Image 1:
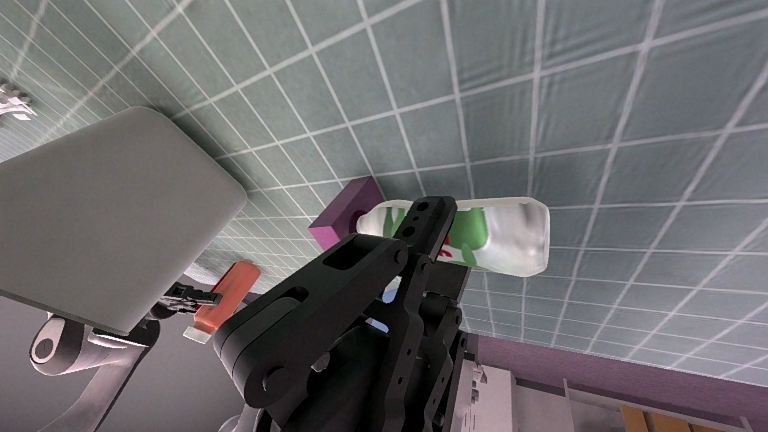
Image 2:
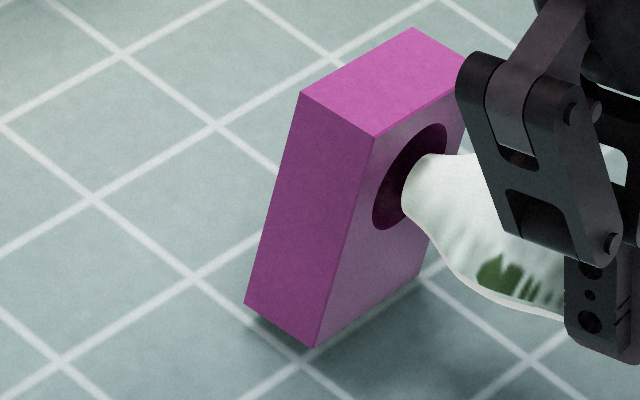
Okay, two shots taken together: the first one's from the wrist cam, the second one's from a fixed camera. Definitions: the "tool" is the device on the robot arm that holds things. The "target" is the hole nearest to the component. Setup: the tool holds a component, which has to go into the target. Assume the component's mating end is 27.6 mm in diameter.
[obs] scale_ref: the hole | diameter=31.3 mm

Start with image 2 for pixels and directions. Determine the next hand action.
Tilt the component's tail end 8° down in the image and 6° farther from the camera, pivoting on its leading end. Move the component 2.9 mm closer to the camera. Then slide it straight in.
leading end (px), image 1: (363, 225)
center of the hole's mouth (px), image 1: (361, 229)
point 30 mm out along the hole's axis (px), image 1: (395, 227)
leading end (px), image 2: (417, 183)
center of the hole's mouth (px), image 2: (409, 176)
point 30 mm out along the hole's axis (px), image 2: (505, 236)
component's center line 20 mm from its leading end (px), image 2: (483, 211)
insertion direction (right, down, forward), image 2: [-0.78, -0.50, 0.38]
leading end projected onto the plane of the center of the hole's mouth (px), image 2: (412, 180)
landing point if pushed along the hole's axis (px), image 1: (361, 225)
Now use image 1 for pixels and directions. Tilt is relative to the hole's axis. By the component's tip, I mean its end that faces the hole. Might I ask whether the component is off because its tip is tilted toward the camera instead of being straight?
No
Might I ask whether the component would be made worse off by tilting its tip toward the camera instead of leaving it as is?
No
